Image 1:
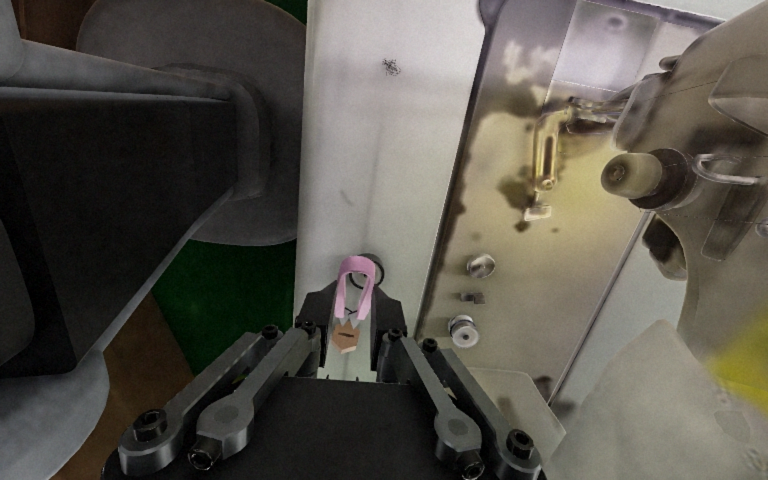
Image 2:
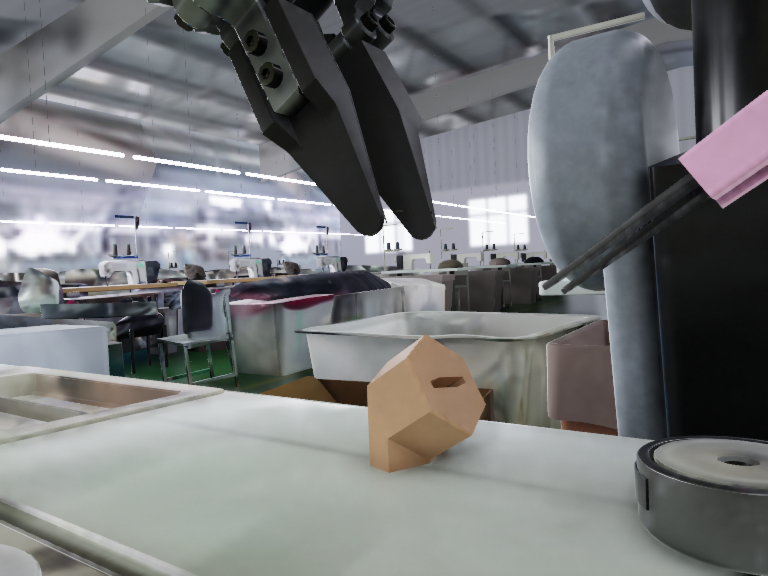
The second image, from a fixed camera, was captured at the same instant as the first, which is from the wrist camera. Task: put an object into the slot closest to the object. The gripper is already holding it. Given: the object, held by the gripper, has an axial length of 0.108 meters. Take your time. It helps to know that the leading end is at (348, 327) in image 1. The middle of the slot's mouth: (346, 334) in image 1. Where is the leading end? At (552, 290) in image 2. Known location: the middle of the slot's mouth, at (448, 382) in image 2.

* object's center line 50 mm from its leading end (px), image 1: (352, 304)
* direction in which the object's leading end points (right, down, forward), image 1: [-0.15, 0.55, 0.82]
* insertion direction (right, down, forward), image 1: [-0.18, 0.56, 0.81]
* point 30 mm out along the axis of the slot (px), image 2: (548, 316)
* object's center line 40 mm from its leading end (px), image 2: (729, 165)
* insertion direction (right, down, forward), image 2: [-0.66, 0.55, 0.50]
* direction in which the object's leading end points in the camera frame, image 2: [-0.67, 0.57, 0.48]
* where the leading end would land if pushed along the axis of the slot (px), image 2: (440, 366)
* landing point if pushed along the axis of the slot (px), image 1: (345, 339)

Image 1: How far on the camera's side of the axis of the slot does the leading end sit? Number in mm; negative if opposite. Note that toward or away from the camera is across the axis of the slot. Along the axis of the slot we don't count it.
+4

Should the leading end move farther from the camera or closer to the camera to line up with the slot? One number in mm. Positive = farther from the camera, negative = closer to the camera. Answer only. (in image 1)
+4

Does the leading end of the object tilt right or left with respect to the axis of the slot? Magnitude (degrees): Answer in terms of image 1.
right, 1.0°

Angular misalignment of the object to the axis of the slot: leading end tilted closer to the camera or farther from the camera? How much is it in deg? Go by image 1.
farther, 1.4°

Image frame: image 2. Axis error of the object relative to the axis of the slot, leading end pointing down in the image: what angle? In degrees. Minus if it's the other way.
+1.1
